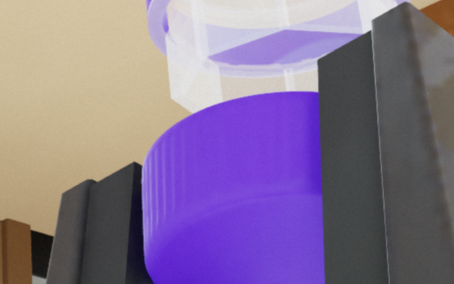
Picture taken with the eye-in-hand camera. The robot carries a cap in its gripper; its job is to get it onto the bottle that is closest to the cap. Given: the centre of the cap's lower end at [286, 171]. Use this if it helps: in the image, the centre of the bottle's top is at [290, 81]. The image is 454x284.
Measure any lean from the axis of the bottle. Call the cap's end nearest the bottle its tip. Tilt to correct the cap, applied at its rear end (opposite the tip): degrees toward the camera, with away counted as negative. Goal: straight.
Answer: -8°
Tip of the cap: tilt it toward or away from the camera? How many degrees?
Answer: Toward, 8°
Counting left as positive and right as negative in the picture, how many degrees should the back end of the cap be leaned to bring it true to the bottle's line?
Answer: -4°
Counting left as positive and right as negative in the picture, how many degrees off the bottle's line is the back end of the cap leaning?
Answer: 4°
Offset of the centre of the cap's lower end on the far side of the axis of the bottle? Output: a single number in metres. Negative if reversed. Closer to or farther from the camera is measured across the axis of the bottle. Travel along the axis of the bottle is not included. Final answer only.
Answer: 0.0049
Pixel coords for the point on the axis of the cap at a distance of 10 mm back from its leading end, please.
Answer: [290, 250]
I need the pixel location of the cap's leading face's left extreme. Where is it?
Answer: [143, 183]
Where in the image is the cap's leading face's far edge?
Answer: [295, 240]
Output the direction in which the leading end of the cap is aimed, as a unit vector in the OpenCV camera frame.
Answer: [-0.07, -0.77, 0.63]
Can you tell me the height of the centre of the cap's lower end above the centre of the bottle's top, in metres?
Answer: 0.0088 m
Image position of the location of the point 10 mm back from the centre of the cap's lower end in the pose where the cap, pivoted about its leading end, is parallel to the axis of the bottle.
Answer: [298, 255]
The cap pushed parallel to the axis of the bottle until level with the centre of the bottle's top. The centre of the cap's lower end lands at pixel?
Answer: [276, 102]
